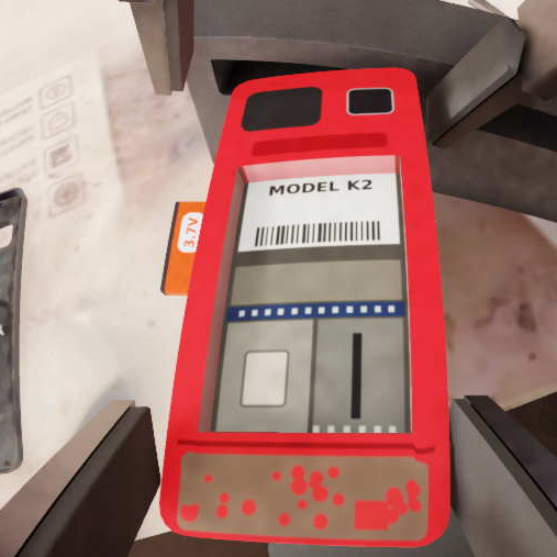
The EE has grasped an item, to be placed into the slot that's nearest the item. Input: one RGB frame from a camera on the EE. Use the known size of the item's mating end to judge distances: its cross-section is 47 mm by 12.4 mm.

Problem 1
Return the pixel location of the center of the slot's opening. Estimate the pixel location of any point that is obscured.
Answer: (298, 82)
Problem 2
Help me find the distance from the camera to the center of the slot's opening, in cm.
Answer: 15.7 cm
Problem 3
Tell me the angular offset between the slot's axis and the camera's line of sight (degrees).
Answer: 47 deg
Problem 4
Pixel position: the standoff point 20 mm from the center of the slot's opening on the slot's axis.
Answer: (287, 131)
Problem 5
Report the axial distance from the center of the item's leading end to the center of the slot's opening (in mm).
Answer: 11 mm
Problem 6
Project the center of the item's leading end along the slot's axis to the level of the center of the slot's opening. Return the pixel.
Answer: (331, 62)
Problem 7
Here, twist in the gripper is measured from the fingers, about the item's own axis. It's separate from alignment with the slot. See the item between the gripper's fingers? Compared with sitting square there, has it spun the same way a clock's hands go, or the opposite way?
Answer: It has spun the opposite way to a clock's hands, by 10°.
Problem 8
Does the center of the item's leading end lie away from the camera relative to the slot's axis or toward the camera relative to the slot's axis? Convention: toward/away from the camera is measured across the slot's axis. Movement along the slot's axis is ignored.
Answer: toward
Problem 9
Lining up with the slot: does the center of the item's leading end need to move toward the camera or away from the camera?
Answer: away
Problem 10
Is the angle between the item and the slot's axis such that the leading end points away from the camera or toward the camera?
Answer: away
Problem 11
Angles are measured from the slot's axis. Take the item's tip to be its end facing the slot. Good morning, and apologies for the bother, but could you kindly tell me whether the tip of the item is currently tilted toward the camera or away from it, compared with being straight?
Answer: Away
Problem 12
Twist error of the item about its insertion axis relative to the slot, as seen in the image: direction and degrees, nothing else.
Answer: counterclockwise 10°
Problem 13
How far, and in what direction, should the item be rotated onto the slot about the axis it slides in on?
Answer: 10 degrees clockwise
